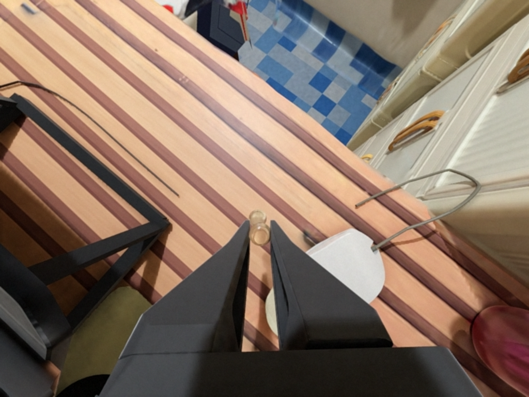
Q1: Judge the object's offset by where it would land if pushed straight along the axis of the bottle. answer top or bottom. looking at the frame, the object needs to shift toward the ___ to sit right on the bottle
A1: top

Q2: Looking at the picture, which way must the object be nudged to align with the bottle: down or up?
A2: Up

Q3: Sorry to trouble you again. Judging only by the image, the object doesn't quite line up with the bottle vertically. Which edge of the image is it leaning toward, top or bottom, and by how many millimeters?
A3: Bottom, 9.6 mm

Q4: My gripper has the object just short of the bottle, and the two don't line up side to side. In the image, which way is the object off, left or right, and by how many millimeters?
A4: Right, 2.2 mm

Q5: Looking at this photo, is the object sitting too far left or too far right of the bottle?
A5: It's sitting too far right.

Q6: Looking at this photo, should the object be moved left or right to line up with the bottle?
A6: It should be moved left.
